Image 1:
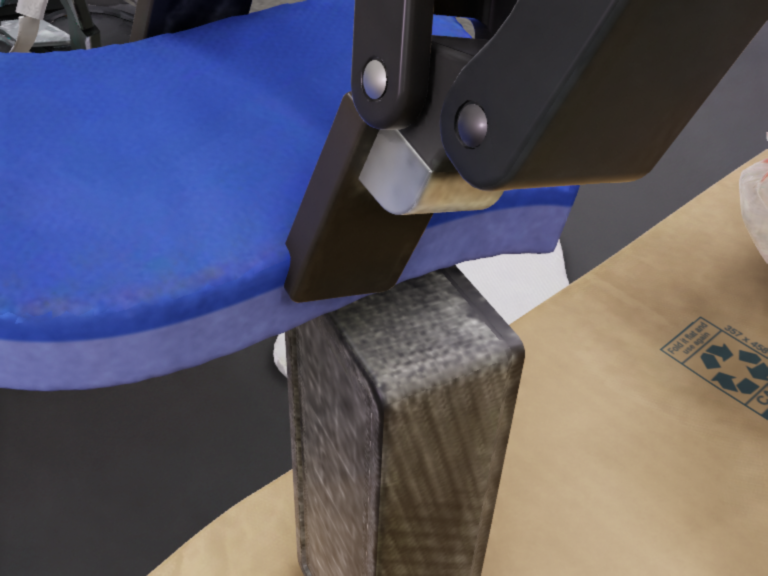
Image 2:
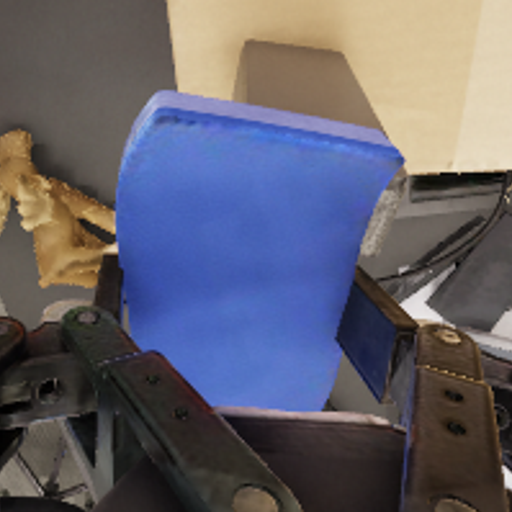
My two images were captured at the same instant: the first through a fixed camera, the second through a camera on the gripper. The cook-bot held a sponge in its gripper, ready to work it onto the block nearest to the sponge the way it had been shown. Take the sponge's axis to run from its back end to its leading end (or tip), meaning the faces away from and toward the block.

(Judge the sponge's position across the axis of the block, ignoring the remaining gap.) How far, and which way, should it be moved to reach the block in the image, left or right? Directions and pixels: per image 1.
28.3 mm right

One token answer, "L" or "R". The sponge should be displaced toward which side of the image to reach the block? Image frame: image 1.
R

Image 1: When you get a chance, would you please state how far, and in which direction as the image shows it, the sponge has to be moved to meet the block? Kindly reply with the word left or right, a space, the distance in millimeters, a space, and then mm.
right 28.3 mm

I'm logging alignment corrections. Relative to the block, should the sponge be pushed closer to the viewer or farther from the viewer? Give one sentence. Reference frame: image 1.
It should be pushed closer to the viewer.

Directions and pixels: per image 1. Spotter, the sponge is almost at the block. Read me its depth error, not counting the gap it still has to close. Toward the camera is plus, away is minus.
-13.4 mm

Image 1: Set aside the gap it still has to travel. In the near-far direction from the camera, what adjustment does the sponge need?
Move it nearer the camera.

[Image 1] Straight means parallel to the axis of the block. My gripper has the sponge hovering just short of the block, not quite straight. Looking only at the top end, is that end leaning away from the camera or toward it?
Toward the camera.

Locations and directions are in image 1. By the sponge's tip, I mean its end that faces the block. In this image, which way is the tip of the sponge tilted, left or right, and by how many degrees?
Left, 7 degrees
